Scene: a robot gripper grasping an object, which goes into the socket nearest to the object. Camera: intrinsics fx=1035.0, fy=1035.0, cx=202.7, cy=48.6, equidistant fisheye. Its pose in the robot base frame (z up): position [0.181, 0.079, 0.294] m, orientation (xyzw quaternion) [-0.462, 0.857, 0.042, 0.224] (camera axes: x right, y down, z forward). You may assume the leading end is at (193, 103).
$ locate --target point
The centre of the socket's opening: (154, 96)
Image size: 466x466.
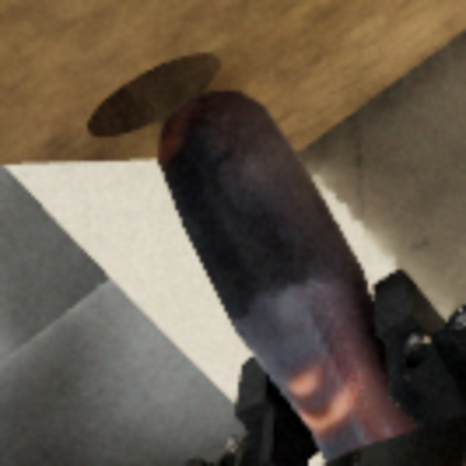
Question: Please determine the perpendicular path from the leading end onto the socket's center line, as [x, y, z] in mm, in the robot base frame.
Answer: [0.0, 1.3, 14.7]
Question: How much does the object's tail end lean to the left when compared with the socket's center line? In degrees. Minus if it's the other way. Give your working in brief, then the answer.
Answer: Leading end at (193, 103)
50 mm back along its center line: (309, 310)
If it were straight, that would be at (311, 309)
The difference has a component of 2.4 px to the left
At about 5.02 px/mm, that's 2.4 / 5.02 = 0.5 mm
Its tail end leans asin(0.5 / 50) = 1° that way, so its leading end points to the right
Answer: +1
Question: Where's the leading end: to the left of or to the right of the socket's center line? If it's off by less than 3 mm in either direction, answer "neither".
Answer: right
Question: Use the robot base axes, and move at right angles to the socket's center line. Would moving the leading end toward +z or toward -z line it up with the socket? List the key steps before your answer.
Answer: Move to the right ≈ -6.3 mm, along [0.00, -0.94, -0.35]
Move further from the camera ≈ -13.4 mm, along [0.00, 0.35, -0.94]
z: -6.3 × -0.35 + -13.4 × -0.94 = 14.8 mm
Answer: +z
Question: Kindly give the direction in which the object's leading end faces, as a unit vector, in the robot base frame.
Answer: [1.00, 0.00, -0.02]
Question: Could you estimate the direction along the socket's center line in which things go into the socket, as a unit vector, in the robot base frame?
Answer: [1.00, 0.00, 0.00]
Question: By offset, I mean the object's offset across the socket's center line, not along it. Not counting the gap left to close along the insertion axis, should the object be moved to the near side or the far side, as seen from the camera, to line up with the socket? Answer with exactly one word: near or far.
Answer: near
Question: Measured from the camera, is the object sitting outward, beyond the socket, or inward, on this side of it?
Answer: Outward
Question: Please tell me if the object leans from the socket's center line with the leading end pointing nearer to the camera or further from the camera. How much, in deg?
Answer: further, 1°
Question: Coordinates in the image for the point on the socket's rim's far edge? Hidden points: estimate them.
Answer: (166, 116)
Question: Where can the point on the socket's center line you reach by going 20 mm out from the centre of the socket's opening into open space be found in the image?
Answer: (201, 181)
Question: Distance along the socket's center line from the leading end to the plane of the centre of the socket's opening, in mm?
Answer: 0.9 mm
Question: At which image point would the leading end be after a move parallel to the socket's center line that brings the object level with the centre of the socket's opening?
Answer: (191, 99)
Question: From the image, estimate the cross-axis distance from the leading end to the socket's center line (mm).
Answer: 14.8 mm
